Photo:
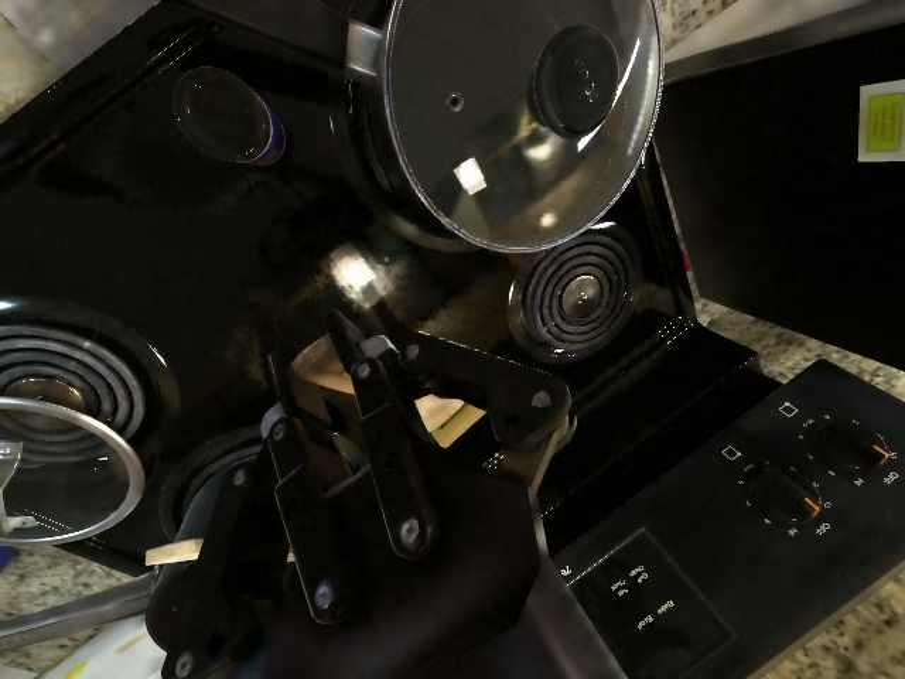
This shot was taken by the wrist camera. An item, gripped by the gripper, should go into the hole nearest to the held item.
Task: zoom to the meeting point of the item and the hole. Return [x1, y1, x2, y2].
[340, 320, 490, 470]
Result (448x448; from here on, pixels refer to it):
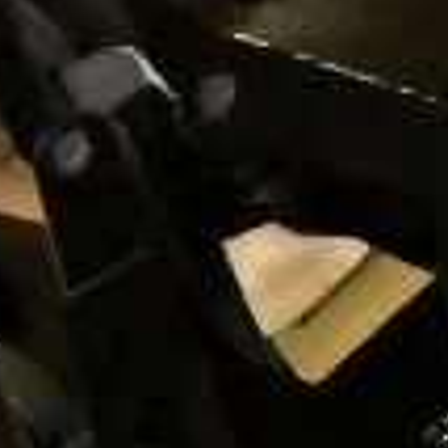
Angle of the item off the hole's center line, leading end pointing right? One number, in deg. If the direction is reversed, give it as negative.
-7
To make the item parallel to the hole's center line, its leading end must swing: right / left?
Right
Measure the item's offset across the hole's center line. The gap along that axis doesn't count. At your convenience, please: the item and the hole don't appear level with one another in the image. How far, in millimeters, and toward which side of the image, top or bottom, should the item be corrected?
Toward the top, 4.8 mm
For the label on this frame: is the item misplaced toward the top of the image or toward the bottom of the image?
Bottom
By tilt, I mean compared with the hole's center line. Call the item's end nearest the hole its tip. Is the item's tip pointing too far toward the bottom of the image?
No
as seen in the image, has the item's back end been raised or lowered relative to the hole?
it's been lowered.
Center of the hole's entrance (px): (338, 278)
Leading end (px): (325, 286)
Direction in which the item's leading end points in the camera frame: [0.20, 0.29, 0.94]
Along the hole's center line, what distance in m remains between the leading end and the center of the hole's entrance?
Hard to tell from this far: about 0.0000 to 0.0370 m. A closer look would settle it.
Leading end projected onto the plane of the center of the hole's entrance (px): (331, 290)
